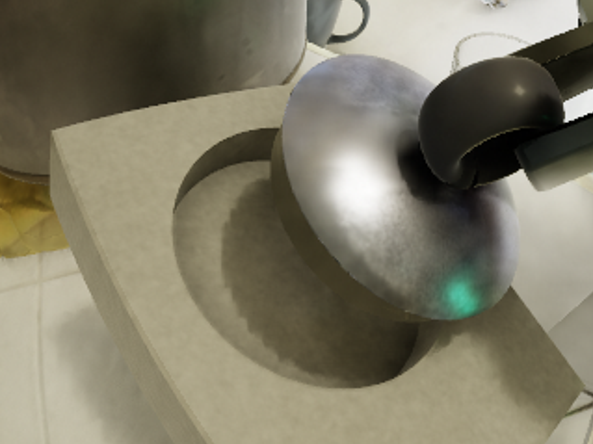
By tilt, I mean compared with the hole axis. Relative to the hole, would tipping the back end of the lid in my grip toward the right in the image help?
No
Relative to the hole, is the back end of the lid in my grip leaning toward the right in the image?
Yes
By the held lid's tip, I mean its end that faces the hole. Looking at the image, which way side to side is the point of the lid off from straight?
Left
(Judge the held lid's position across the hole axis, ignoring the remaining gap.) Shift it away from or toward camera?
Toward
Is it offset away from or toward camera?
Away
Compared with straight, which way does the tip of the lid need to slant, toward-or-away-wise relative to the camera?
Toward the camera
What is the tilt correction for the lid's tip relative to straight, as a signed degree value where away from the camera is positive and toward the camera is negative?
-3°
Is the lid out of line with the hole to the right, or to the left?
right
